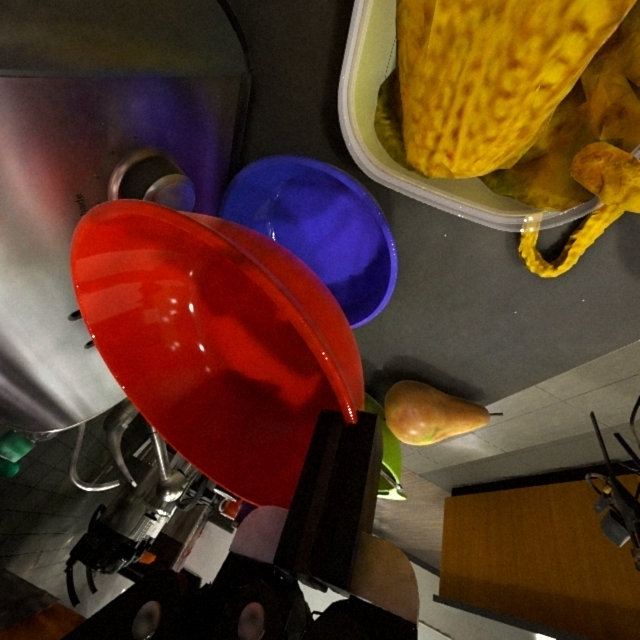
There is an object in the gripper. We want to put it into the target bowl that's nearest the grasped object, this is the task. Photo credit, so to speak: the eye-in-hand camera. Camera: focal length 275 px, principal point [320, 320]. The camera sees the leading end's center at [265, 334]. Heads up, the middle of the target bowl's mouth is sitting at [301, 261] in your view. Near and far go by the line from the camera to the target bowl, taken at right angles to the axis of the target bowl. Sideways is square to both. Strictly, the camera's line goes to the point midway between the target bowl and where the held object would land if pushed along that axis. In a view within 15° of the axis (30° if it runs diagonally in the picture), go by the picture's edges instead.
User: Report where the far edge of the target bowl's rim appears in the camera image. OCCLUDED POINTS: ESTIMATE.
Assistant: [269, 306]
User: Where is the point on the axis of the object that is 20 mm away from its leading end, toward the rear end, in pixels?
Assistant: [239, 355]
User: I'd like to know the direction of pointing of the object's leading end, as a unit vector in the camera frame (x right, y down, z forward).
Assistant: [0.46, -0.45, 0.76]
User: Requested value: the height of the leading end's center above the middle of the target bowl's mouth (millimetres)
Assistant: 80
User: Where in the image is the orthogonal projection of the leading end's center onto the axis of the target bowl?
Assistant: [242, 336]
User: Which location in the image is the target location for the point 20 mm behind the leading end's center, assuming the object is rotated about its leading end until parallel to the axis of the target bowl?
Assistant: [244, 363]
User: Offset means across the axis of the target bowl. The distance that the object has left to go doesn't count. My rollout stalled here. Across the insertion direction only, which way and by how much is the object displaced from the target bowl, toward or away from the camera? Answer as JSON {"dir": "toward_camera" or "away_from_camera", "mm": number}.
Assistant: {"dir": "toward_camera", "mm": 16}
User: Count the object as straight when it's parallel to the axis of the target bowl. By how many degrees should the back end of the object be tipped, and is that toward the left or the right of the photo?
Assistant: 12°, toward the right.
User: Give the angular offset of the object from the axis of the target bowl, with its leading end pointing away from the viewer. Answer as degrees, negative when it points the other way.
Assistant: 7
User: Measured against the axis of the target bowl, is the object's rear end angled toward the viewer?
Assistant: Yes
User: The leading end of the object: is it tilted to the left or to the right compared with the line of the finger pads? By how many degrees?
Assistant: 8 degrees right
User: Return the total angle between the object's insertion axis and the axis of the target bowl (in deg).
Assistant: 14
